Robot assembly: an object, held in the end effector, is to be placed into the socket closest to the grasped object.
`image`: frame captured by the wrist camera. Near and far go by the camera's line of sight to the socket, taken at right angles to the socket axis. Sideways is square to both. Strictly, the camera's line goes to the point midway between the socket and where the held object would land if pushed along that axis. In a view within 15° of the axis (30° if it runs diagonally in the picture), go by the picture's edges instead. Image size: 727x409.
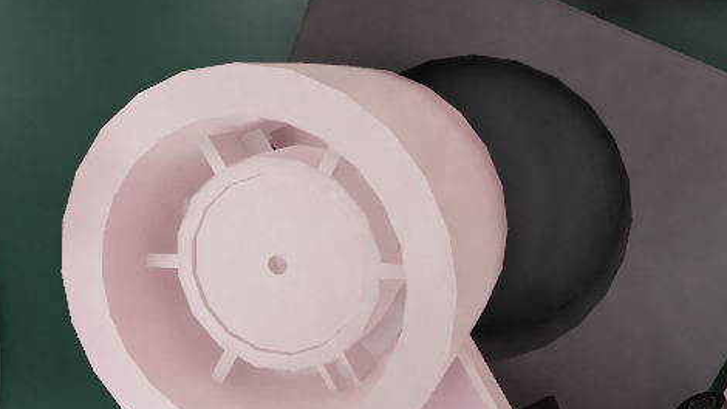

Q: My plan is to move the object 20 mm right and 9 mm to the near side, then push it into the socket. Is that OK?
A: No. Swing the object's back end 9° right, pivoting on its leading end. Then make that move, and guide it straight in.
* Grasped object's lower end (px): (354, 223)
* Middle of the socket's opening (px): (470, 216)
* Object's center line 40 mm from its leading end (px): (269, 269)
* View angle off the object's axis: 21°
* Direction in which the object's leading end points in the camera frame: [0.26, -0.18, 0.95]
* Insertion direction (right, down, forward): [0.12, -0.27, 0.96]
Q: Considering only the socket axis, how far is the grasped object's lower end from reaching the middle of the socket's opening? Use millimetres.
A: Unclear from nearly end-on: probably 0 to 11 mm. A look from the side would help.
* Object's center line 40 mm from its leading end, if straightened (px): (307, 291)
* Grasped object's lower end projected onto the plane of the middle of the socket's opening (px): (361, 212)
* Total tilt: 9°
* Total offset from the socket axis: 22 mm
